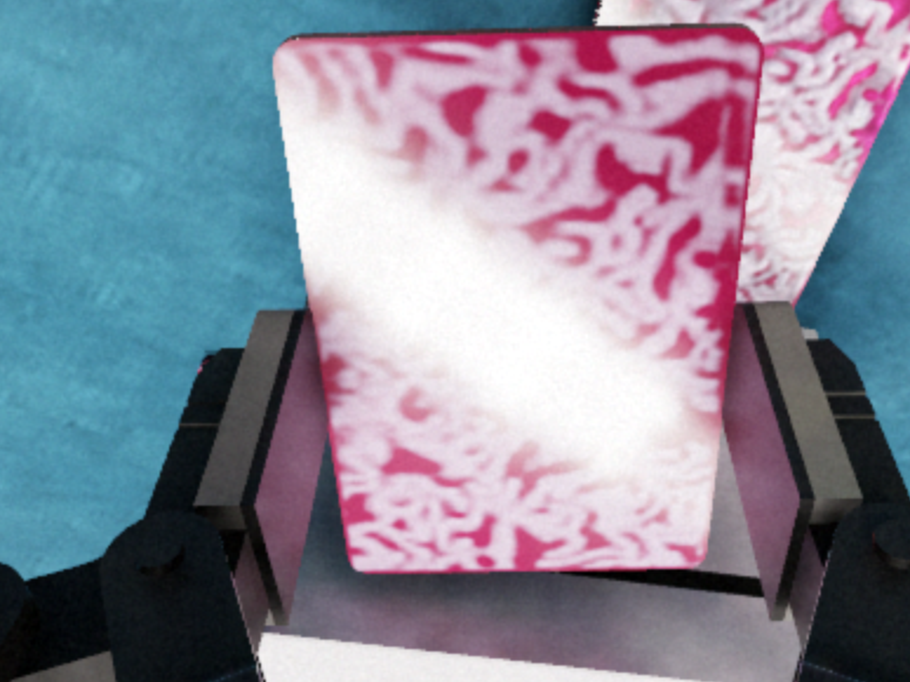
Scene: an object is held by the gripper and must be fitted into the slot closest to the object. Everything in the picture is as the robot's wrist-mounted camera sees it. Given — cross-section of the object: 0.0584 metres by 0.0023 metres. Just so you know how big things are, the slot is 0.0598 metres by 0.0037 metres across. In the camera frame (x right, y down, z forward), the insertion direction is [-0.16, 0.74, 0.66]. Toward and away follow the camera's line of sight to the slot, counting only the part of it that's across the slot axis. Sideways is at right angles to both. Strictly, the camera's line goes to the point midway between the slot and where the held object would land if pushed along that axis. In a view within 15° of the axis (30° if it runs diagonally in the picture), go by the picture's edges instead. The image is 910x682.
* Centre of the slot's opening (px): x=646, y=573
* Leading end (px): x=526, y=566
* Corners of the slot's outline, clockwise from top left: x=481, y=545, x=804, y=584, x=808, y=602, x=481, y=562
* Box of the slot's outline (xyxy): [481, 545, 808, 602]
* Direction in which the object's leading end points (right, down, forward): [0.03, 0.84, 0.54]
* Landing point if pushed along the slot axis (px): x=518, y=594
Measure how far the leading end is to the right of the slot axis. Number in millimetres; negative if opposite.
-19.4
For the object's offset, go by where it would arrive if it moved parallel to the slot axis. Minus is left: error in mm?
-19.4 mm
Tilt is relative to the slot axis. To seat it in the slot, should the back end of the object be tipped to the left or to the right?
right
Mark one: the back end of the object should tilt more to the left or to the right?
right
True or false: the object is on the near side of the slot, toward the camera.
True
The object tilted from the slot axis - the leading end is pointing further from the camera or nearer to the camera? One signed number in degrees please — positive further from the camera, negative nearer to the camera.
-5
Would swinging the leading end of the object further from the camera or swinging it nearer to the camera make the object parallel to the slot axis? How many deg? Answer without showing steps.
5 deg further
